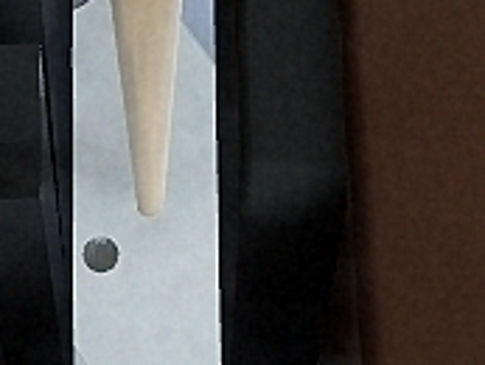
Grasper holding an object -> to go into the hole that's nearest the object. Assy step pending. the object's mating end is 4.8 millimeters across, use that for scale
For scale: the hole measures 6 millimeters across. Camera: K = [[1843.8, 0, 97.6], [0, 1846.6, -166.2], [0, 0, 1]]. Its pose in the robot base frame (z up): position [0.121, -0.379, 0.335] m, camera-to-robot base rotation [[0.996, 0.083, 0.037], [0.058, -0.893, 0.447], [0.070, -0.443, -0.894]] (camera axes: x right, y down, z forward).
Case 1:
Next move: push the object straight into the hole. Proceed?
No. Swing the object's top 6° to the right and 6° toward the top of the picture, pivoting on its lower end. Shift the object 7.7 mm to the left and 6.7 mm toward the bottom of the picture. Then guide it straight in.

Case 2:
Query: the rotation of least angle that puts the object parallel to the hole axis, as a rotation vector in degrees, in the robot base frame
[-6, 5, 0]

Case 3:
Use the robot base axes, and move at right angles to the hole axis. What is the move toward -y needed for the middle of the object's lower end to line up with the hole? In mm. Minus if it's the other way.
7.2

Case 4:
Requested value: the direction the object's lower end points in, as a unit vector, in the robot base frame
[0.09, 0.11, -0.99]

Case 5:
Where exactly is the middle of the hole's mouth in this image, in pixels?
(100, 254)

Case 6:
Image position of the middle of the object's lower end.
(150, 205)

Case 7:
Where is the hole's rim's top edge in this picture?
(100, 236)

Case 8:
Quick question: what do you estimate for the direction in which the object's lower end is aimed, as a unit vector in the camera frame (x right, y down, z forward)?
[0.03, 0.35, 0.94]

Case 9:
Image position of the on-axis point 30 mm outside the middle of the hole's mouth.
(115, 206)

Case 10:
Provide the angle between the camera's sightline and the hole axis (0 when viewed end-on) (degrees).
14°

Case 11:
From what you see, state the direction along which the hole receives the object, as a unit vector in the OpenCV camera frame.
[-0.07, 0.44, 0.89]

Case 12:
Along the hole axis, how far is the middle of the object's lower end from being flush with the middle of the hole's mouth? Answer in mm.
Hard to tell from nearly end-on: about 0 to 12 mm. A look from the side would settle it.

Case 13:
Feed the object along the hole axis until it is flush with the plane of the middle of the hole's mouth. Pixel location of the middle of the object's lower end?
(147, 214)

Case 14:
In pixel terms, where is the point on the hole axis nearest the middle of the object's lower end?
(103, 246)
